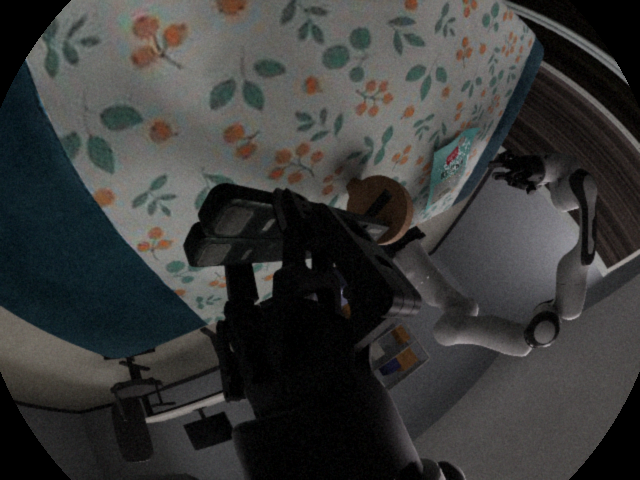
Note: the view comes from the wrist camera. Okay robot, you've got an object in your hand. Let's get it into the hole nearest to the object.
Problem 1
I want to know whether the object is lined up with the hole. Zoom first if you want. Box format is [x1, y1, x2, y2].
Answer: [310, 160, 440, 290]
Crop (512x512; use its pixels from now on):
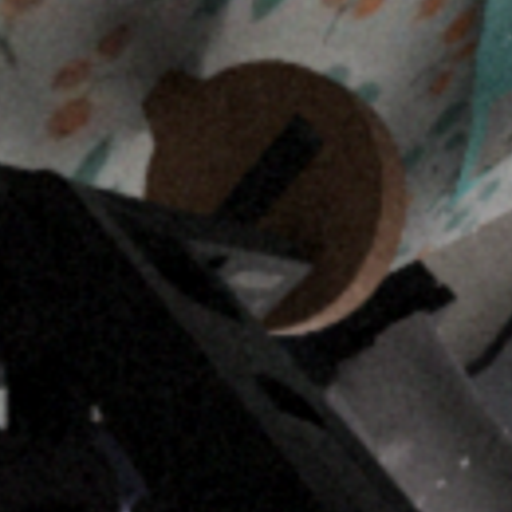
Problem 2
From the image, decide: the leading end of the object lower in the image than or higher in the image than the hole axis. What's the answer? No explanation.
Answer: Lower
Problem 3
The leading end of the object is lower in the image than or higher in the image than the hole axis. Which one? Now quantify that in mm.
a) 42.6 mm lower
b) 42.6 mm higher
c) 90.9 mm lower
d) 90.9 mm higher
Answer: a
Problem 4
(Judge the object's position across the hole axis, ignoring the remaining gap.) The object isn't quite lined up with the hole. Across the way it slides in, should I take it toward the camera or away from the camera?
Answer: away
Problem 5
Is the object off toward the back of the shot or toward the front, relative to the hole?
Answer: Toward the front
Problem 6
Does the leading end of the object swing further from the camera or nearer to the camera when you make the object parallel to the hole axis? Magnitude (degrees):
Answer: 8° nearer
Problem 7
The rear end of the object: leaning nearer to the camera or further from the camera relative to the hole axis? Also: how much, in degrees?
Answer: 8° nearer
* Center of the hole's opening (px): (253, 194)
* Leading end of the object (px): (248, 305)
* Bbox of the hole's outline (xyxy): [193, 121, 317, 265]
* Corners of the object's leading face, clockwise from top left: (188, 339), (288, 243), (311, 270), (209, 365)
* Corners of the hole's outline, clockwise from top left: (292, 121), (317, 148), (216, 265), (193, 238)
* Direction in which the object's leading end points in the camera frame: [0.56, 0.01, 0.83]
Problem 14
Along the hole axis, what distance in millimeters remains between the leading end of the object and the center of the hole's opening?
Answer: Unclear from this far: probably 0 to 30 mm. A closer look would help.
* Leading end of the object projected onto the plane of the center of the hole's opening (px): (254, 306)
